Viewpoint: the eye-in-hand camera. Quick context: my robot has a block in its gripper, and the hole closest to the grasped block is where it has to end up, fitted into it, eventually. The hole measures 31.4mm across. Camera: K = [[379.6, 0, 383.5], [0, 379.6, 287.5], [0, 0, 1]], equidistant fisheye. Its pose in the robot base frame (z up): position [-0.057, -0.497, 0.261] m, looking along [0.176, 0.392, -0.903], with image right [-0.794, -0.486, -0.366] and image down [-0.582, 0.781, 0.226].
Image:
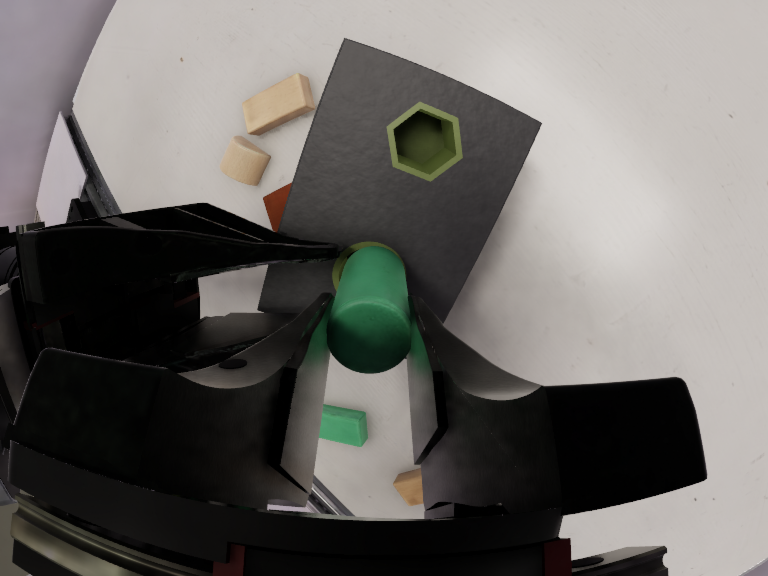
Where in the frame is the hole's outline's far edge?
[367, 304]
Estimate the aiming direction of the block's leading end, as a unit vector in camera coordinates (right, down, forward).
[0.00, -0.38, 0.92]
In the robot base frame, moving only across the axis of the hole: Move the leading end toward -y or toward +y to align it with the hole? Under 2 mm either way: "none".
+y
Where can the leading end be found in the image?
[373, 275]
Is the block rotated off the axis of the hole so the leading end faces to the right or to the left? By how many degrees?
0°
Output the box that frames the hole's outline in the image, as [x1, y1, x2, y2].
[338, 248, 399, 304]
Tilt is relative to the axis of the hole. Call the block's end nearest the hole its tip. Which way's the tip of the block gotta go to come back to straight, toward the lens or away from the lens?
Toward
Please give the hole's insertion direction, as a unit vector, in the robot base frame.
[0.42, 0.00, -0.91]
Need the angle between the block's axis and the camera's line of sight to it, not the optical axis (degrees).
21°
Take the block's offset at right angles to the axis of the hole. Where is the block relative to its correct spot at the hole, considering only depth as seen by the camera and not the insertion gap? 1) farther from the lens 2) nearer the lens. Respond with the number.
2
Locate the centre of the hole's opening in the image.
[369, 277]
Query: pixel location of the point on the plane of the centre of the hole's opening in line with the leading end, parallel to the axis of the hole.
[374, 270]
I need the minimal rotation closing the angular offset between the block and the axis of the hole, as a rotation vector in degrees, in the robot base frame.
[-3, -2, -2]
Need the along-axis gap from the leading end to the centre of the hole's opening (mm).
5 mm
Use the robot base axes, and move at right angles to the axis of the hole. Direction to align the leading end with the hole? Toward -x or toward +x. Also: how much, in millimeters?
0 mm
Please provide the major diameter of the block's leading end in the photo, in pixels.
61 px
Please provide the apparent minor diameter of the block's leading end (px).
58 px
